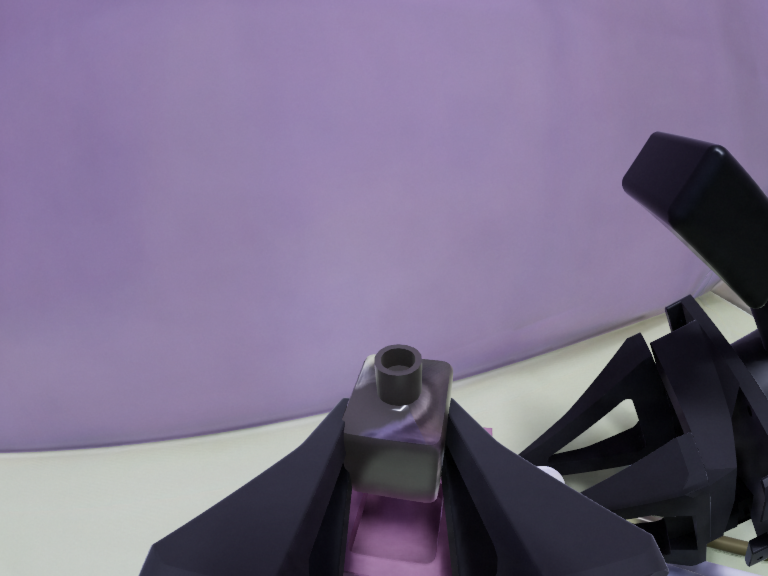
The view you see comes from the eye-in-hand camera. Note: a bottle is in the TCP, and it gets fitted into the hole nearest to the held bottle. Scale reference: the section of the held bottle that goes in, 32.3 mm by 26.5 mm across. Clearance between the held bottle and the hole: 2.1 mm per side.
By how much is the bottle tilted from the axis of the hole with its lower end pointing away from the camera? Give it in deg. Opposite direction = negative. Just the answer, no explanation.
4
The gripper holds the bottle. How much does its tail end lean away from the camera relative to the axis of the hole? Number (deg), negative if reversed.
-4
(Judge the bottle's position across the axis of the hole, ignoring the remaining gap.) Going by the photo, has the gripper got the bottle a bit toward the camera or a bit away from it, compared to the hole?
A bit away from the camera, 4.1 mm.
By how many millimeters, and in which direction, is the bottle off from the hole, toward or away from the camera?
4.1 mm away from the camera
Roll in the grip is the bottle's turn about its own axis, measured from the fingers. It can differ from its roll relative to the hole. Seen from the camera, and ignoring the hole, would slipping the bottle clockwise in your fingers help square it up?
No
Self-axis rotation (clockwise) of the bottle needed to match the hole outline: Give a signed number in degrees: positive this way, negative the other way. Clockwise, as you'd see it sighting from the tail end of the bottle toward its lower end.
-1
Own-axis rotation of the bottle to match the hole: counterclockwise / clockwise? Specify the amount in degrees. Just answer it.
1° counterclockwise
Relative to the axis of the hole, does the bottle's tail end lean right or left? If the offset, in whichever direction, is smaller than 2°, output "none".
none
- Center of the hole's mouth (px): (399, 516)
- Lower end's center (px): (401, 457)
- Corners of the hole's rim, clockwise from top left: (369, 472), (445, 483), (434, 565), (345, 551)
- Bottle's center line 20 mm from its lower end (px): (402, 417)
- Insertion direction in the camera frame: [0.01, 0.89, 0.45]
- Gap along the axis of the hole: 31.9 mm
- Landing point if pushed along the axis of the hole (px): (399, 507)
